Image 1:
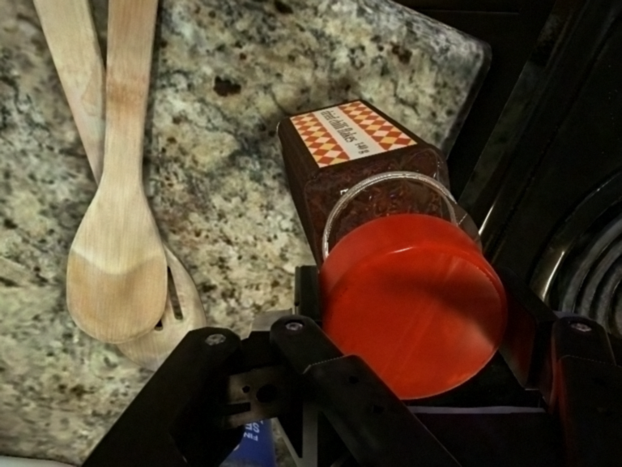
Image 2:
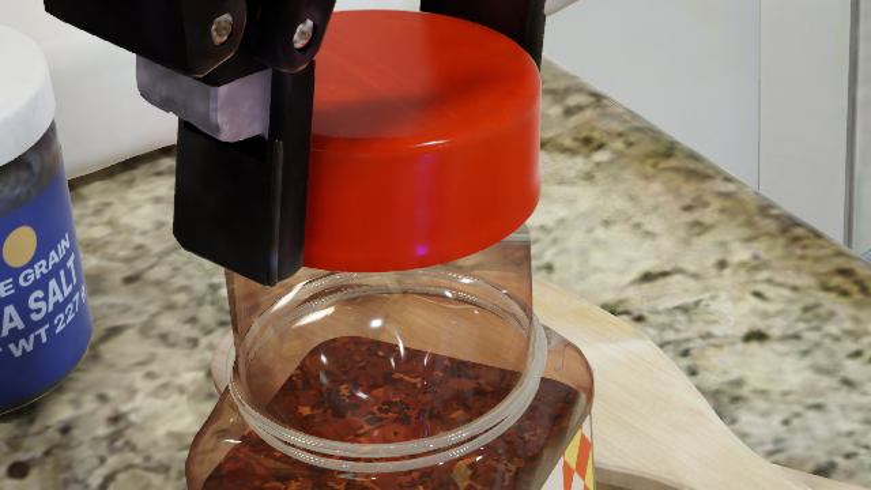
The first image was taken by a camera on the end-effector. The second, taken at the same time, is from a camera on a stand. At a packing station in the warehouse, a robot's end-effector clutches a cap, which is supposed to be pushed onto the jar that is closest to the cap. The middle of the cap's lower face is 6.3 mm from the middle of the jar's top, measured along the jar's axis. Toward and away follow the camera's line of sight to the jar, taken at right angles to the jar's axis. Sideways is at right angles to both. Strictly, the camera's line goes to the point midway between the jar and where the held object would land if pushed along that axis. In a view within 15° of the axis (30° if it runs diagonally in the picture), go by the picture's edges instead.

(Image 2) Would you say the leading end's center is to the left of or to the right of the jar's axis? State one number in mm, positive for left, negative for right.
0.2
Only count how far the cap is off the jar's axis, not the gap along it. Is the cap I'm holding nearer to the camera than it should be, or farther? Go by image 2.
It's farther than it should be.
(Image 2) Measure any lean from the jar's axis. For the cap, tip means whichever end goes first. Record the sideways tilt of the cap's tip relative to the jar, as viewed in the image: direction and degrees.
Left, 4.7°
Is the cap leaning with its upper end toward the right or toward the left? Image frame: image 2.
Its upper end is leaning toward the right.
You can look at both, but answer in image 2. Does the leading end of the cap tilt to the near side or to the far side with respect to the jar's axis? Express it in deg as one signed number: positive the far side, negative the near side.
-5.6
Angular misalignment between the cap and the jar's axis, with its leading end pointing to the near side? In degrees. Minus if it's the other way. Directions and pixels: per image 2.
5.6
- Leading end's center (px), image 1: [400, 290]
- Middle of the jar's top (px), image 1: [412, 266]
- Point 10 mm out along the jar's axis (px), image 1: [422, 280]
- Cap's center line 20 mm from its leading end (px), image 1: [413, 325]
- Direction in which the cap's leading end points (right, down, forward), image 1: [-0.03, -0.41, 0.91]
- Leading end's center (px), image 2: [370, 192]
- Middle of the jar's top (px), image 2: [377, 250]
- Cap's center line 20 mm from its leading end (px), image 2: [369, 81]
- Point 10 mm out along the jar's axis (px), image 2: [372, 199]
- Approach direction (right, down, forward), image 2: [0.07, 0.83, 0.55]
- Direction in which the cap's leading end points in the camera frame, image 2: [-0.01, 0.89, 0.46]
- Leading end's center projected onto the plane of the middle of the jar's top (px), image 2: [373, 224]
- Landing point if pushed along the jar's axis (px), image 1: [394, 281]
